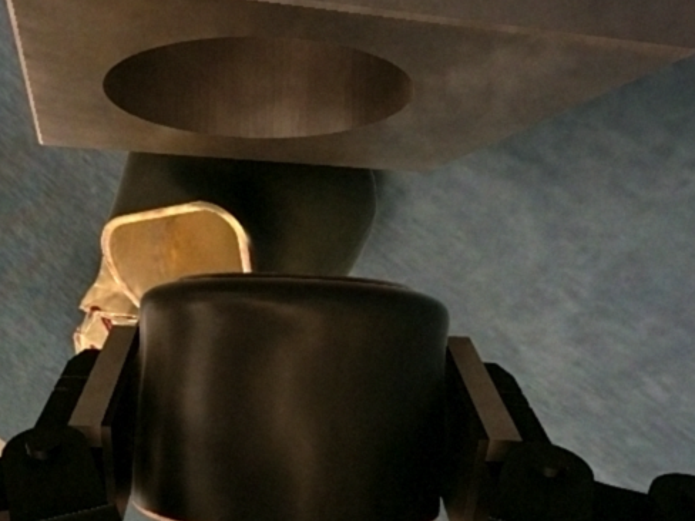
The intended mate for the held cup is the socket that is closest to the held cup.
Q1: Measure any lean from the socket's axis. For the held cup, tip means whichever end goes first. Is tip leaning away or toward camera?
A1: away
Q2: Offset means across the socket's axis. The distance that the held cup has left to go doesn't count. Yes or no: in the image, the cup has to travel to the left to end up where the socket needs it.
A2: Yes
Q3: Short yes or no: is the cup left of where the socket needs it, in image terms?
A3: No
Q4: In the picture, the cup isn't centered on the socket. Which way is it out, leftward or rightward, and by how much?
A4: Rightward, 7.3 mm
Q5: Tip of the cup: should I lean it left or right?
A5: Left.
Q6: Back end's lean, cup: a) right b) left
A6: b
